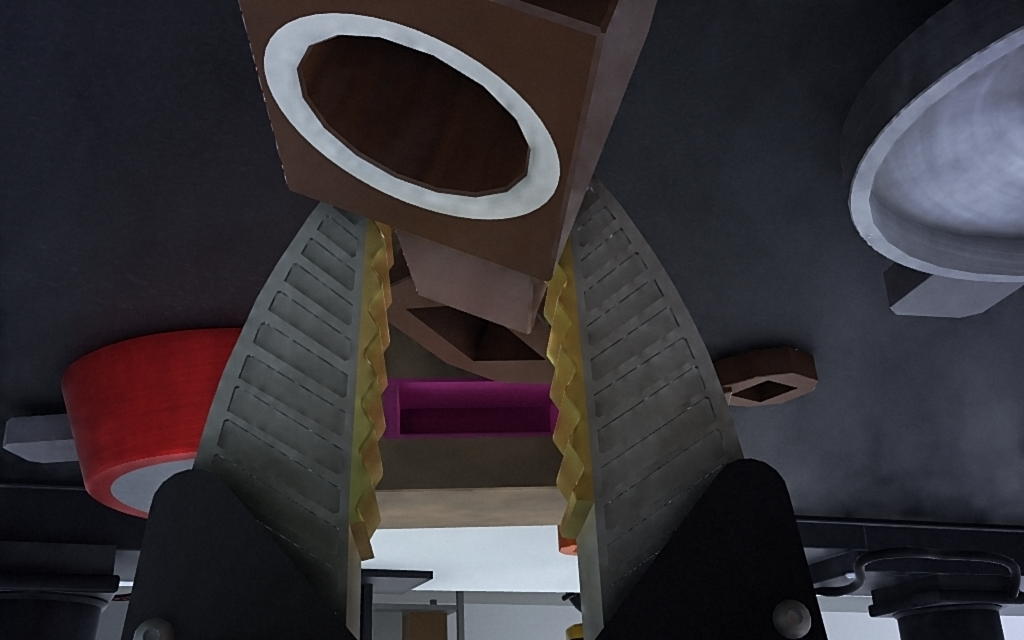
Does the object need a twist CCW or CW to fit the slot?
It needs a 22° twist CCW.
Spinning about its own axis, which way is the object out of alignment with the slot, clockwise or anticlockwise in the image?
It's out clockwise.
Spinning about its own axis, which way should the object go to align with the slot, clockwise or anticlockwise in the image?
It should go anticlockwise.
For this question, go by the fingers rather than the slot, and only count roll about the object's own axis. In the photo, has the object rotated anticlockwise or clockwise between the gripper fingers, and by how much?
It has rotated 22° clockwise between the fingers.
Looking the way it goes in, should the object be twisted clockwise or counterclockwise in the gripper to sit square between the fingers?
It should be twisted counterclockwise in the gripper.
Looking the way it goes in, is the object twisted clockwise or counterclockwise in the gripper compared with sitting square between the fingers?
It's twisted clockwise in the gripper.
